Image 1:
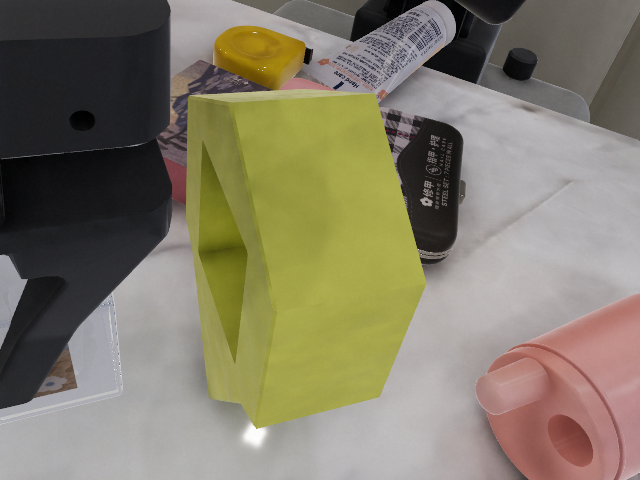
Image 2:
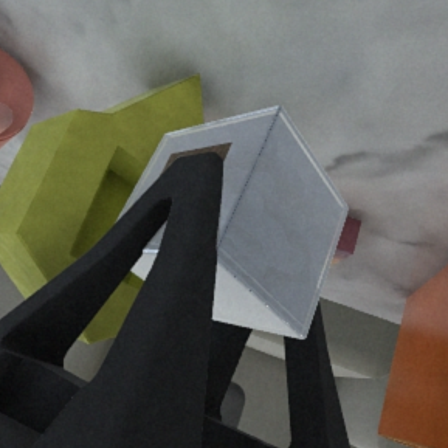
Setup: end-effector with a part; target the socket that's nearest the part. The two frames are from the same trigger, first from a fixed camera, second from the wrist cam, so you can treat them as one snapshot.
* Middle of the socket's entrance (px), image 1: (218, 252)
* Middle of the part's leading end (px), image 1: (104, 279)
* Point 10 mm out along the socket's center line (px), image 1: (182, 258)
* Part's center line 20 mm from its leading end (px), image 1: (16, 294)
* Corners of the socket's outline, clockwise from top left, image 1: (202, 138), (248, 253), (235, 366), (198, 252)
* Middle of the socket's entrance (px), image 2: (138, 225)
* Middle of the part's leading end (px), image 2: (178, 227)
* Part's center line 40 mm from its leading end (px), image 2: (283, 228)
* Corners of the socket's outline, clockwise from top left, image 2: (117, 144), (193, 203), (157, 298), (68, 254)
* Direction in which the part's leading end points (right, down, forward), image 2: [-0.68, -0.03, 0.73]
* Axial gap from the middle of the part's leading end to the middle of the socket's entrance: 30.5 mm
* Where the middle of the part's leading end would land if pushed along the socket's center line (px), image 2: (123, 226)
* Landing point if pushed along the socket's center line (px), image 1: (225, 260)
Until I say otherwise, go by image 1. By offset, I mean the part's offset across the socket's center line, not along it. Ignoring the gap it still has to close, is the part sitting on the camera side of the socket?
Yes
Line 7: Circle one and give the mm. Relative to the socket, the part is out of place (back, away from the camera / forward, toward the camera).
Forward, toward the camera, 6.8 mm
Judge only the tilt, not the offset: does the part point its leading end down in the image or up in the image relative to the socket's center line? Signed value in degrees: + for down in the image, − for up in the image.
-1.0
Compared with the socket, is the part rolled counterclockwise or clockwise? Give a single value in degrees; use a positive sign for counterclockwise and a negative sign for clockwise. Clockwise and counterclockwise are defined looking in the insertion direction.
-7.0
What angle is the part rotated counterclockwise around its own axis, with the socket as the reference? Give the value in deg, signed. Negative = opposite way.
-7.0
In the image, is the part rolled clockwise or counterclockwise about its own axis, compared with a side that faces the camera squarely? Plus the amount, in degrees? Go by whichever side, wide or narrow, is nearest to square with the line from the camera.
Counterclockwise, 35.3°
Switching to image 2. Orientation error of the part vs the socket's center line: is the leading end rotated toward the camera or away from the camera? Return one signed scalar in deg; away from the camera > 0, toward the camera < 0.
0.8
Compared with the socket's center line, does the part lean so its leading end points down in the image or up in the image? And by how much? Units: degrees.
Down, 0.8°
